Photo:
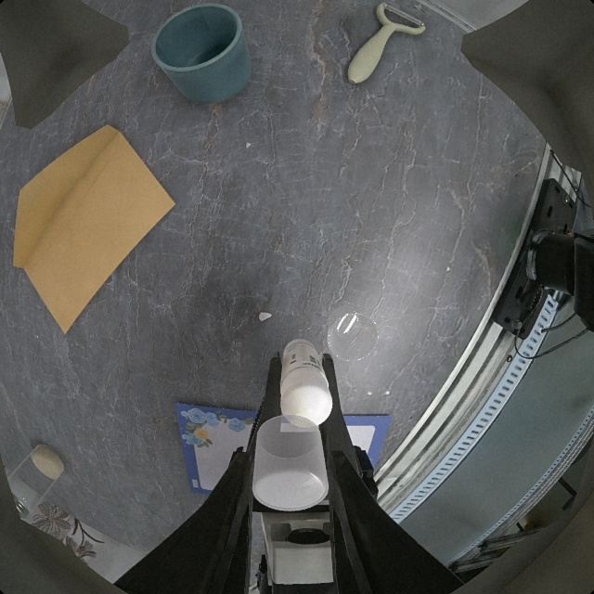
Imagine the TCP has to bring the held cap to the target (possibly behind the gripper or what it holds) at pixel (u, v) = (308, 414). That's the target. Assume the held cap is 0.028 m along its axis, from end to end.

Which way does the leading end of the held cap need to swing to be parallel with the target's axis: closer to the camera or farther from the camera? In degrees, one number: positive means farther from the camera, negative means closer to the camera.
1.6

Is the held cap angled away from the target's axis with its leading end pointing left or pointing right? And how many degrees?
0.7° left

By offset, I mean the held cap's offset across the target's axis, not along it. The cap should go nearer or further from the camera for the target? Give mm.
Nearer, 1 mm.

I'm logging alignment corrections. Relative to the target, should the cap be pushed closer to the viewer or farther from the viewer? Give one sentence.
It should be pushed closer to the viewer.

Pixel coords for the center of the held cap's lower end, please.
(288,438)

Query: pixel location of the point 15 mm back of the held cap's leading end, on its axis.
(289,465)

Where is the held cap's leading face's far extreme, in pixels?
(290,458)

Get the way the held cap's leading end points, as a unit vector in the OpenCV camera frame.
[-0.04, -0.27, 0.96]

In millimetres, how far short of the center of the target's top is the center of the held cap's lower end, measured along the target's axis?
14 mm

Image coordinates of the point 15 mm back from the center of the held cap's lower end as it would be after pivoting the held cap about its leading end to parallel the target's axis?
(289,465)

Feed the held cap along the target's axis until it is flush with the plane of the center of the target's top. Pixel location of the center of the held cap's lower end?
(288,417)
